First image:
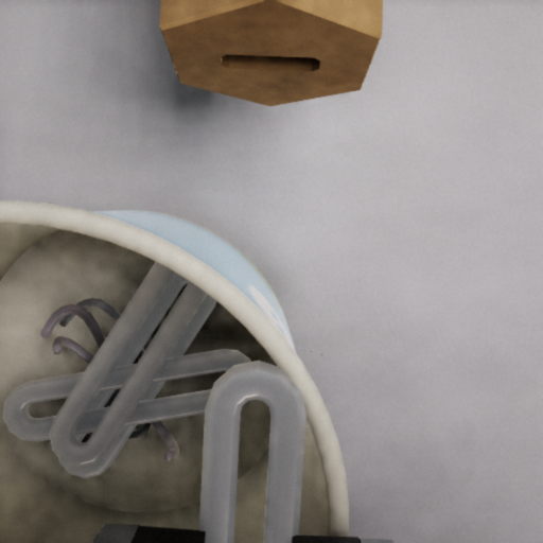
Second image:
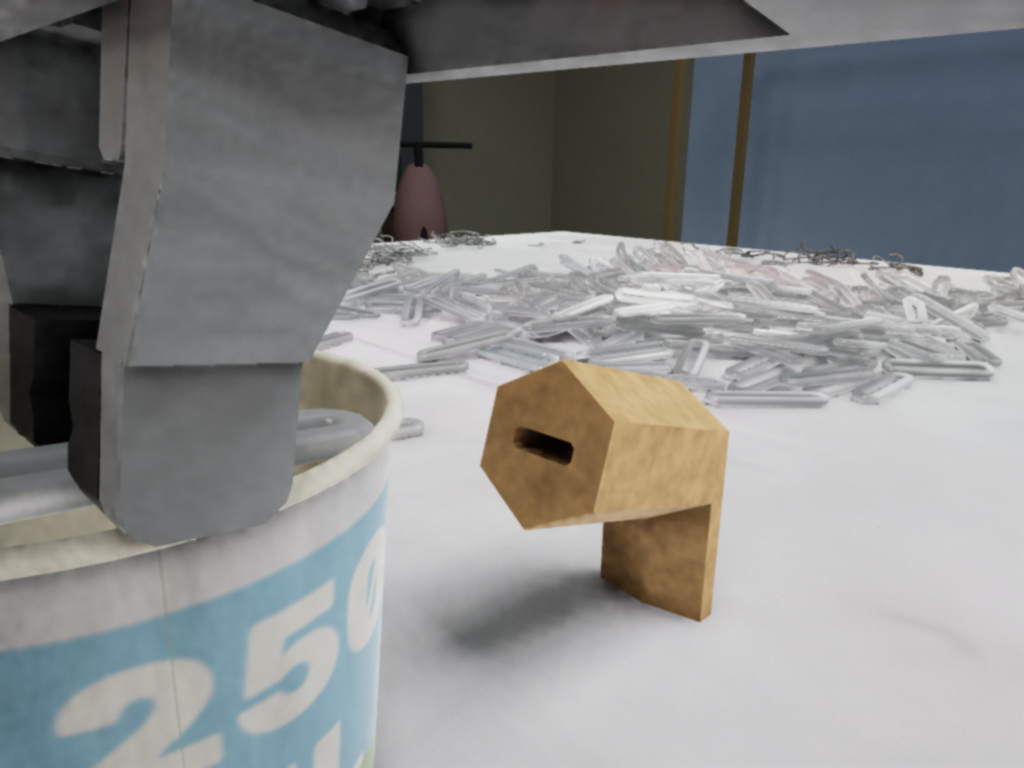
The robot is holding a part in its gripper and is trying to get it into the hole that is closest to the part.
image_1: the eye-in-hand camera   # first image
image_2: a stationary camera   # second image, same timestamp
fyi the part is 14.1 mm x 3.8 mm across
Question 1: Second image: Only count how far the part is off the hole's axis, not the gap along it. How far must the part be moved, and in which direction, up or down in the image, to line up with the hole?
2.0 mm down
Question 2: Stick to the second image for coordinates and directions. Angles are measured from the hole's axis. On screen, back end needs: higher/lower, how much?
Higher, 11°
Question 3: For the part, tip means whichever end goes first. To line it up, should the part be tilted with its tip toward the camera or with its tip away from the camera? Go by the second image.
Tilt it 4° with its tip away from the camera.
